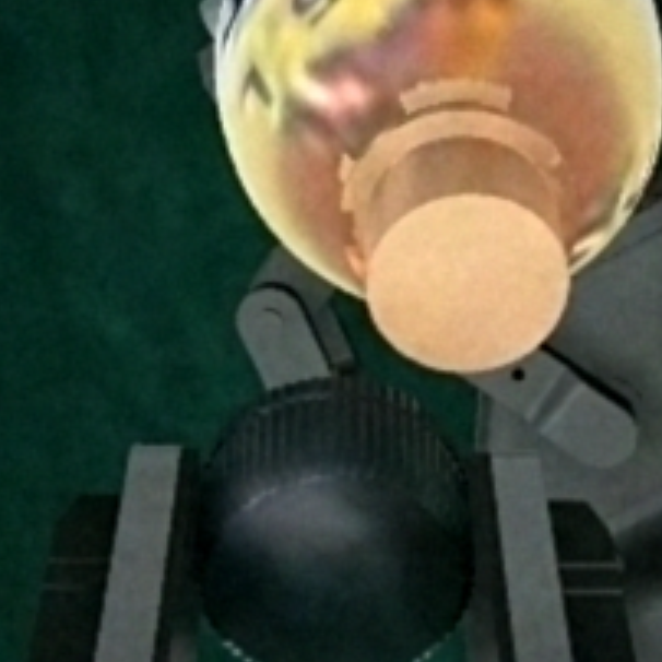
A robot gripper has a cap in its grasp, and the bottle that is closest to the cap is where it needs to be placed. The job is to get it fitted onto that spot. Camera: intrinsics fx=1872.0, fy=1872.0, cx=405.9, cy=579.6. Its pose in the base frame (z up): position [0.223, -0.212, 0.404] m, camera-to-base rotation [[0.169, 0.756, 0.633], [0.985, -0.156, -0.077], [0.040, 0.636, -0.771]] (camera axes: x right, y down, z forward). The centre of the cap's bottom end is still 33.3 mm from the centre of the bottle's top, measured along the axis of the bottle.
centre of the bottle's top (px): (467,286)
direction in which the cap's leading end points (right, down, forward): [-0.03, -0.58, 0.82]
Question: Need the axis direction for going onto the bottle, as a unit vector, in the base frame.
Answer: [0.00, 0.00, -1.00]
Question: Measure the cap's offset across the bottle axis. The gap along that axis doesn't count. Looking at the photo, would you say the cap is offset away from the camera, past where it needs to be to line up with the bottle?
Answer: Yes
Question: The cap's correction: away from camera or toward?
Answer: Toward the camera.
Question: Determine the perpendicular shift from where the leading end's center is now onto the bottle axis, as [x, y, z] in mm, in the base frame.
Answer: [-3.3, 17.6, 0.0]
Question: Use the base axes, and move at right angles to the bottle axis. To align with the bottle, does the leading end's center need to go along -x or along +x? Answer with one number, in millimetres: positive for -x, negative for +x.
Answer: 3.3
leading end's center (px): (334,495)
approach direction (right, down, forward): [-0.04, -0.64, 0.77]
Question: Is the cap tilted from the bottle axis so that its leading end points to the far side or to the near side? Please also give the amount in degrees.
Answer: far side, 4 degrees
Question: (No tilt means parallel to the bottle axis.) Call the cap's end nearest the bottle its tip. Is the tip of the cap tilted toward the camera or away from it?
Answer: away
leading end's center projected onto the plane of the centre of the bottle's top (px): (331,333)
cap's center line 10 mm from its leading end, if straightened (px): (335,551)
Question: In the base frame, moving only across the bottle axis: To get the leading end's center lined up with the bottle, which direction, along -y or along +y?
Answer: +y
